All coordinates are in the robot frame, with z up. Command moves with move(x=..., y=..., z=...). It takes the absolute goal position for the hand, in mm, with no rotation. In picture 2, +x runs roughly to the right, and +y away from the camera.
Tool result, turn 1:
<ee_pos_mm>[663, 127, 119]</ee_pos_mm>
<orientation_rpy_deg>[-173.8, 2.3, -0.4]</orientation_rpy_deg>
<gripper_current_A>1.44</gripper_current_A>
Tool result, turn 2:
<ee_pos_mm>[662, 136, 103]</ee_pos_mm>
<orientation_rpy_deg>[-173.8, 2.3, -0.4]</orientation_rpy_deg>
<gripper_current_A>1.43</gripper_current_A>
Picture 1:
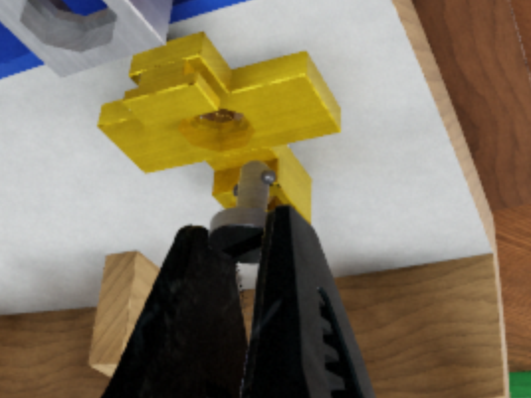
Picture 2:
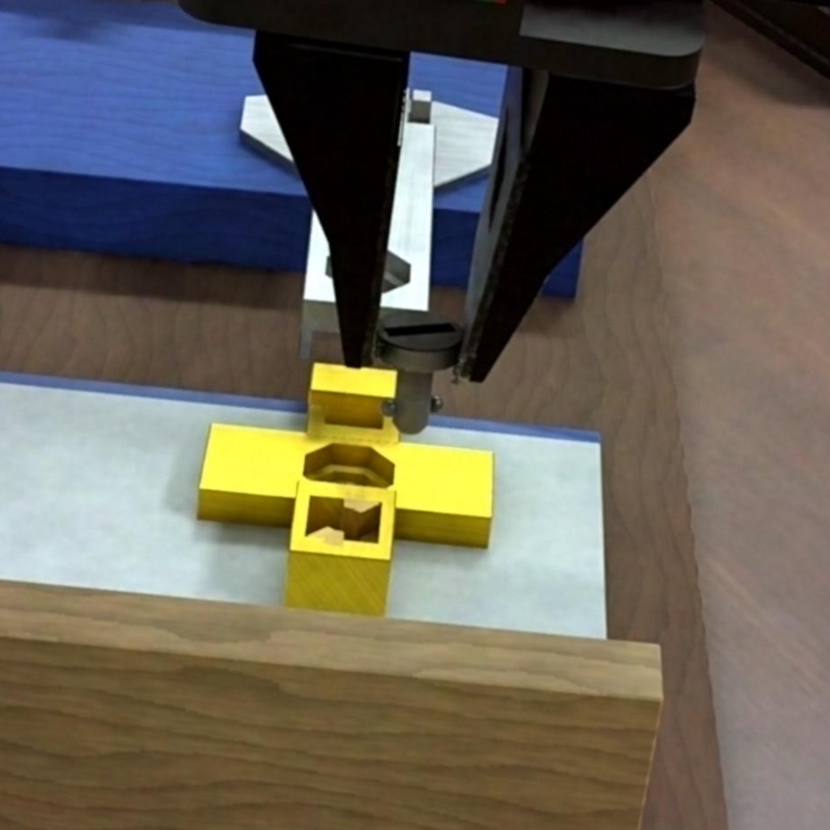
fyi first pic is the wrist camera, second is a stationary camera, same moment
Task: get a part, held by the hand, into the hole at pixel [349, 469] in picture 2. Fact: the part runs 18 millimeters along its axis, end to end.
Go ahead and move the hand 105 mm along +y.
move(x=662, y=241, z=103)
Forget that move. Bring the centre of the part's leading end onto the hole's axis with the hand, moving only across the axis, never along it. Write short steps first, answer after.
Now at [662, 136, 103]
Move by [-9, 2, 0]
x: 662 - 9 = 653
y: 136 + 2 = 138
z: 103 + 0 = 103
Answer: move(x=653, y=138, z=103)
